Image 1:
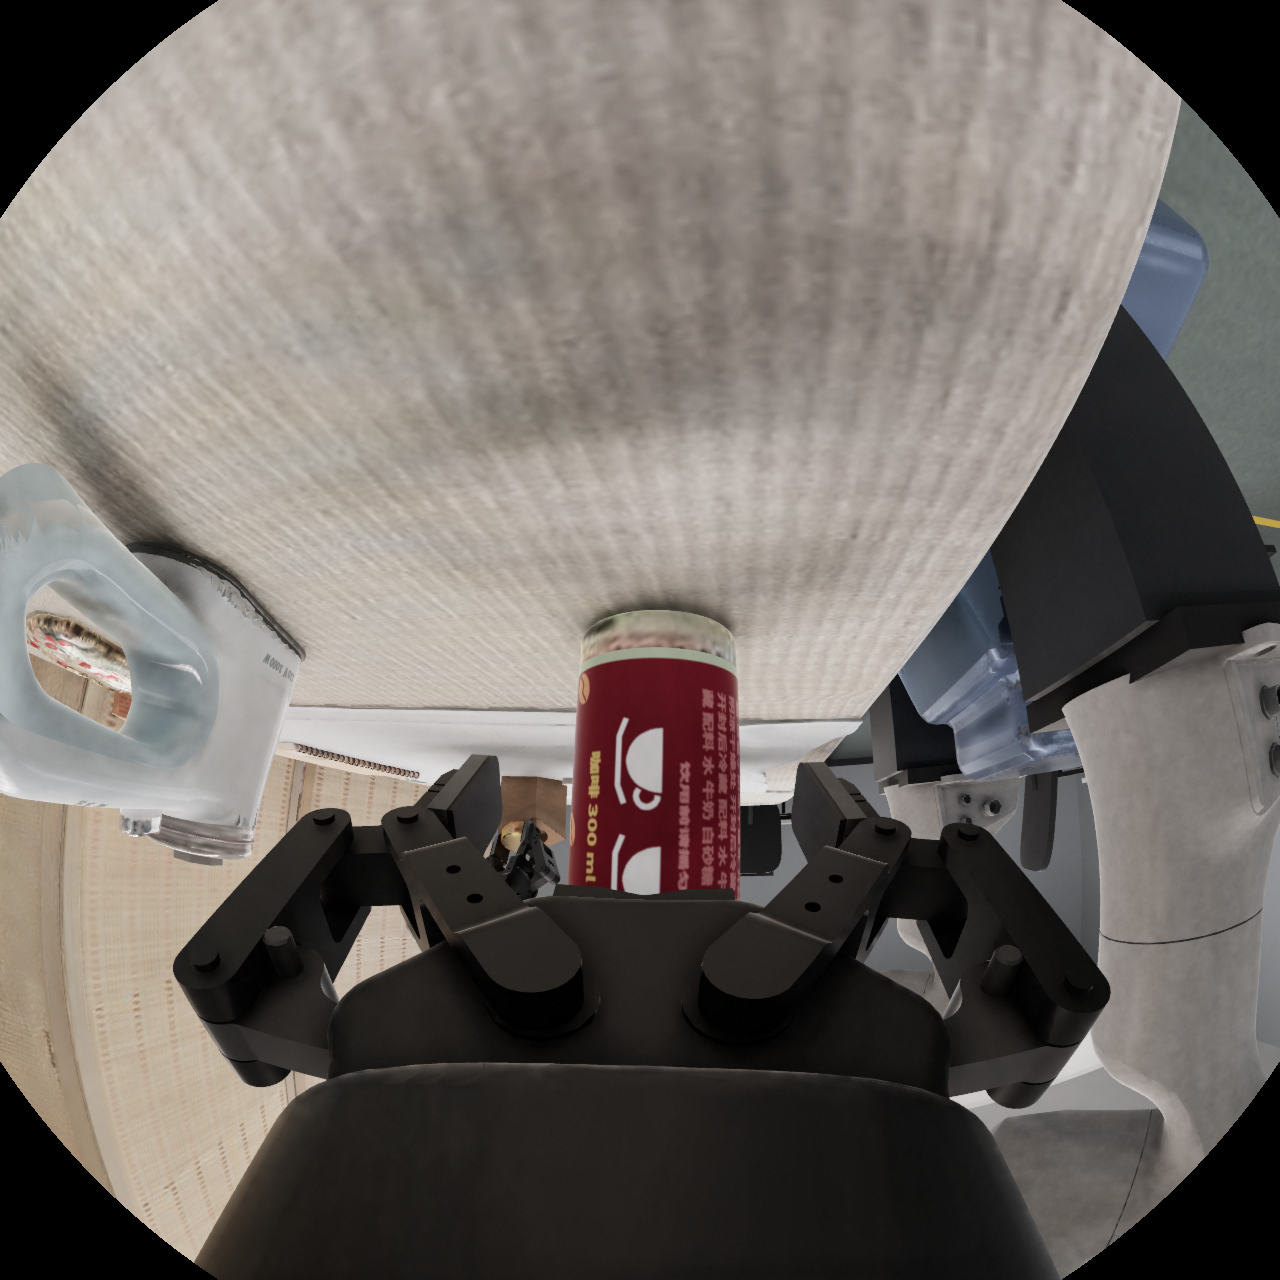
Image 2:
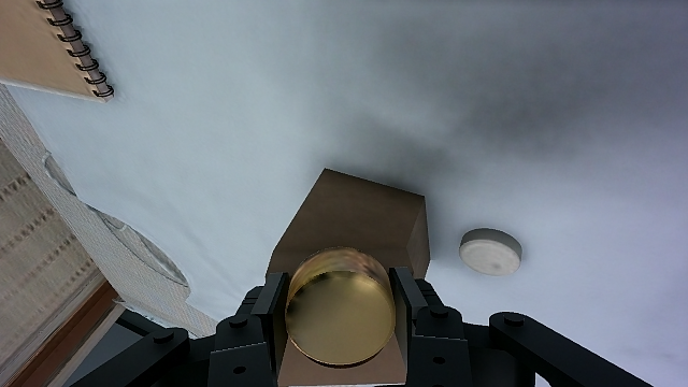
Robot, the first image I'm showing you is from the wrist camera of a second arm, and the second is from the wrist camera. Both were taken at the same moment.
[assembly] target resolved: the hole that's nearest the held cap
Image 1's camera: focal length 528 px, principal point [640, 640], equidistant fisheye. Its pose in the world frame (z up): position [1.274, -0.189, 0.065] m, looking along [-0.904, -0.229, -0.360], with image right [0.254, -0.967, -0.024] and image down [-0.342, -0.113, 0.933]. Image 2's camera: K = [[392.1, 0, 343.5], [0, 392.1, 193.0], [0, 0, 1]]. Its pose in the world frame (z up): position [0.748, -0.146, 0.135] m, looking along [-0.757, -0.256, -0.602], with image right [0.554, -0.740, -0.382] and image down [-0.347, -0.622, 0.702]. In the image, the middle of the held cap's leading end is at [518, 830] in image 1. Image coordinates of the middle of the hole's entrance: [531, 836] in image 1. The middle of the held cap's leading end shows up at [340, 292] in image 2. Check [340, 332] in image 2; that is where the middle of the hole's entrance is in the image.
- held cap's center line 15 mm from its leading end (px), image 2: [340, 315]
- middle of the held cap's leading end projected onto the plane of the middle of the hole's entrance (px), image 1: [518, 827]

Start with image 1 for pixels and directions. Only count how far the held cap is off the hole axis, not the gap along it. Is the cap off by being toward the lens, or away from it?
Toward the lens, 19 mm.

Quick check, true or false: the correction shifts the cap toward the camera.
False
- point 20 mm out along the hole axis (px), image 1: [531, 849]
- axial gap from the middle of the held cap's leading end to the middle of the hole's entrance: 5 mm

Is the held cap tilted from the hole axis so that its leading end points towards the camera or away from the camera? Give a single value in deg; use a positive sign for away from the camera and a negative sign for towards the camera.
3

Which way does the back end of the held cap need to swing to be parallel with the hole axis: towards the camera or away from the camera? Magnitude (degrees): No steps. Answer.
away, 3°
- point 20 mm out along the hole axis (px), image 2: [340, 368]
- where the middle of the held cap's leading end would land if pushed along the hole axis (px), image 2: [340, 284]
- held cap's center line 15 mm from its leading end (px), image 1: [518, 840]

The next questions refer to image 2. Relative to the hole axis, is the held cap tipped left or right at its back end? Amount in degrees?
right, 1°

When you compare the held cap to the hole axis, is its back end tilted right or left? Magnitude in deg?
right, 1°

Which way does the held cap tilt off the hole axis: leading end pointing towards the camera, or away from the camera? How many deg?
away, 3°

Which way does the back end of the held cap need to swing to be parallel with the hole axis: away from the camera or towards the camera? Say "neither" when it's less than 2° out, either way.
away
